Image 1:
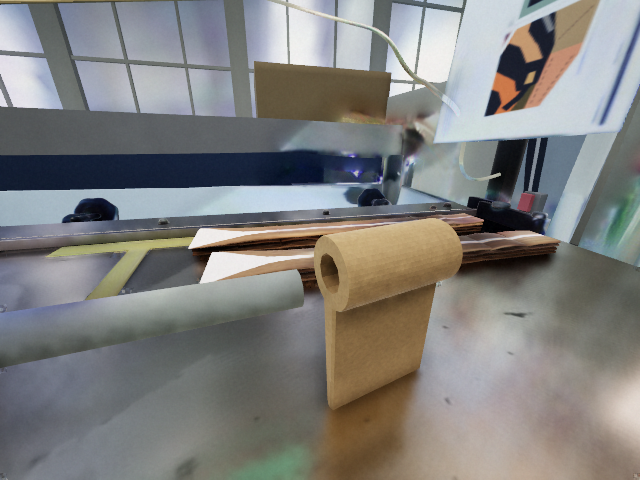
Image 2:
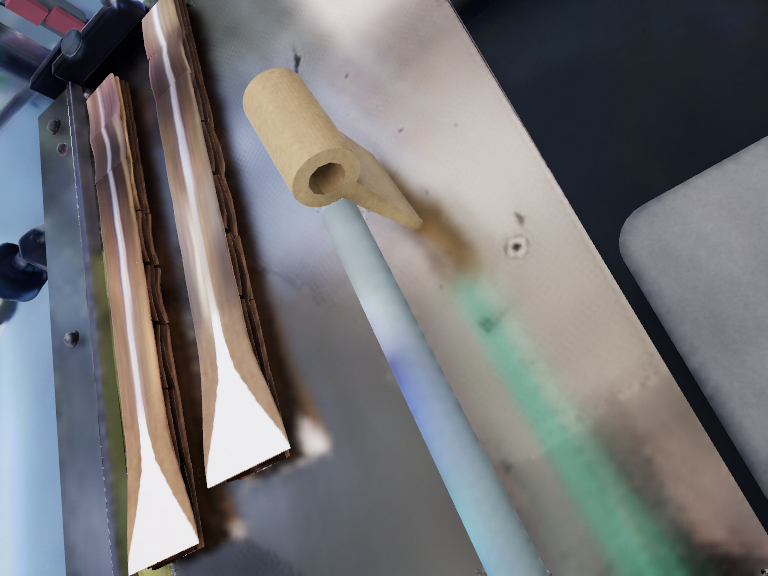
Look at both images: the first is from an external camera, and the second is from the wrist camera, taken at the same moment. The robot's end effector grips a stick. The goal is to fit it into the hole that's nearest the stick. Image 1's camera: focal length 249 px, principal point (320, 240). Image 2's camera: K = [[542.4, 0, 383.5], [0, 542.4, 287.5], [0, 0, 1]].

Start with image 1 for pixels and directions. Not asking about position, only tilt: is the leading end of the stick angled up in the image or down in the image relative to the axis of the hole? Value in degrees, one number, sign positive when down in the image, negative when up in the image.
4

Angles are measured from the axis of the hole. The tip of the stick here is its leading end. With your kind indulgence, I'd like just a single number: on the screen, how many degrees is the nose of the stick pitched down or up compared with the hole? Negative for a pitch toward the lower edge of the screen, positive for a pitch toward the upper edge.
-4°

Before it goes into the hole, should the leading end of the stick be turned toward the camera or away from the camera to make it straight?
away

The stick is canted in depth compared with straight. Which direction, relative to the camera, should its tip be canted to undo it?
Away from the camera

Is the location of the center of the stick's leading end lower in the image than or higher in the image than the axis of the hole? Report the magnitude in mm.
Lower, 2 mm

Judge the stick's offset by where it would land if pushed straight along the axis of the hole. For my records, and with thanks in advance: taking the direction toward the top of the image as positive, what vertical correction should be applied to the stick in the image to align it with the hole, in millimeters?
+2 mm

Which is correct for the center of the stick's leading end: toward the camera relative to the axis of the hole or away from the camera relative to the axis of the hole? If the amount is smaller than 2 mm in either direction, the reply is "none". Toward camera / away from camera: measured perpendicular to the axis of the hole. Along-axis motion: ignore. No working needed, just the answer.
Away

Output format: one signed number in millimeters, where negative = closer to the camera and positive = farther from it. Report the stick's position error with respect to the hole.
7
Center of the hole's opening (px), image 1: (329, 273)
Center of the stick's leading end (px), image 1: (298, 288)
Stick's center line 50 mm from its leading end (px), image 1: (119, 319)
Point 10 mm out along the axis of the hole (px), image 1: (300, 280)
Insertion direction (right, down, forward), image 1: [0.90, -0.15, 0.40]
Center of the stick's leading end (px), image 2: (339, 212)
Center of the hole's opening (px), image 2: (327, 179)
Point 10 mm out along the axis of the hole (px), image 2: (339, 198)
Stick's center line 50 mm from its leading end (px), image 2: (399, 335)
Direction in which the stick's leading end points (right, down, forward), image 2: [-0.39, -0.78, 0.49]
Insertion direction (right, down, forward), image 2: [-0.46, -0.73, 0.49]
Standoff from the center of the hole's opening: 9 mm
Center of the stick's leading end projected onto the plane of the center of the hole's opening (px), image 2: (328, 195)
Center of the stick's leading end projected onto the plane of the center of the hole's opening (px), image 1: (322, 282)

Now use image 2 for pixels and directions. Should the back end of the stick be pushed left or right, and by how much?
Right, 5°

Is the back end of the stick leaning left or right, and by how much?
Left, 5°
